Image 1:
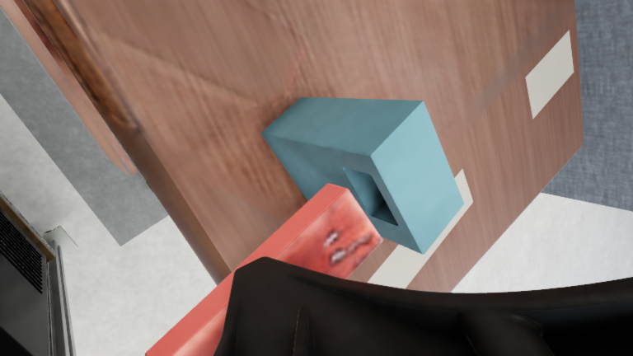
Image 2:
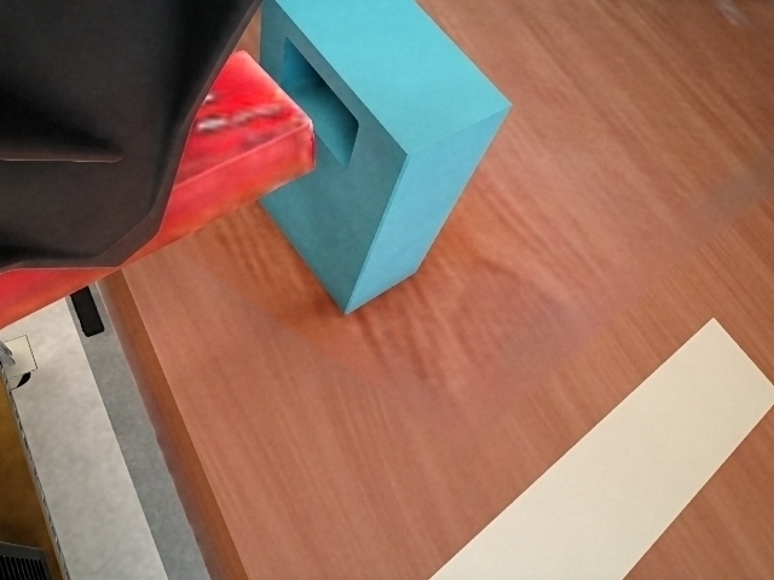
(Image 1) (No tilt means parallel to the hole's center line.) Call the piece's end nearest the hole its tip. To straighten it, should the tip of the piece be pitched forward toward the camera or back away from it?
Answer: The tip should be pitched back away from the camera.
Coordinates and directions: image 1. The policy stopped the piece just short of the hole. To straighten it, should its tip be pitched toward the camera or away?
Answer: Its tip should be pitched away from the camera.
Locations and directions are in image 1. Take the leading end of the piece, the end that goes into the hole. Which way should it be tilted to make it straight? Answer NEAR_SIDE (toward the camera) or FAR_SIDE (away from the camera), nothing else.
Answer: FAR_SIDE
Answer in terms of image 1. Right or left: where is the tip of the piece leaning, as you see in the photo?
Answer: right
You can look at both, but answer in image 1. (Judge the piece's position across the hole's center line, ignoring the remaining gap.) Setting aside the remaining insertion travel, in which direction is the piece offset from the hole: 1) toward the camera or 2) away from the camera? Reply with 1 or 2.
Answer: 1
